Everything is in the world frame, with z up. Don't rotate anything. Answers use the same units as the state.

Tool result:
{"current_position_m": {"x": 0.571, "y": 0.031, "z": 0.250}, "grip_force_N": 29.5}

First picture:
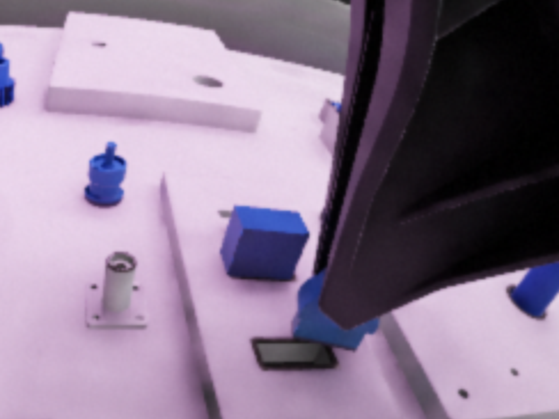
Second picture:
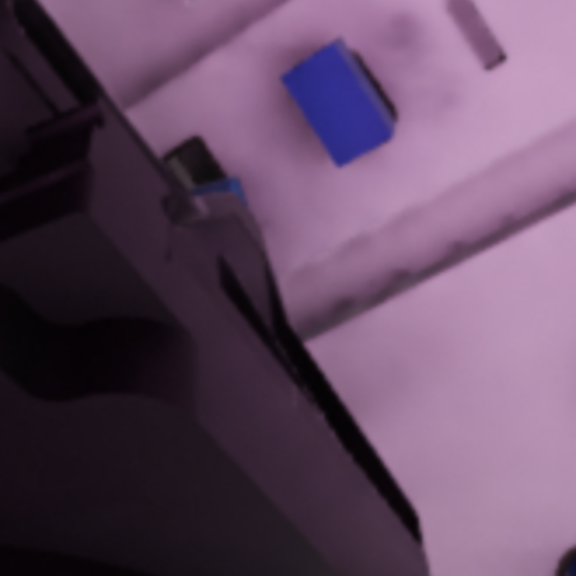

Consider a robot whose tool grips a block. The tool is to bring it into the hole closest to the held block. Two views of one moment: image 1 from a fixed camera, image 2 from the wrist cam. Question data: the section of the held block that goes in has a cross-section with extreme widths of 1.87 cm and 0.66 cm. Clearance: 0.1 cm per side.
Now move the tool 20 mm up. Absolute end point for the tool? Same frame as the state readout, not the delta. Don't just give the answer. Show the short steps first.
Now at {"x": 0.571, "y": 0.031, "z": 0.250}
Move by {"x": 0.000, "y": 0.000, "z": 0.020}
x: 0.571 + 0.000 = 0.571
y: 0.031 + 0.000 = 0.031
z: 0.250 + 0.020 = 0.270
Answer: {"x": 0.571, "y": 0.031, "z": 0.270}

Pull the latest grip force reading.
29.5 N
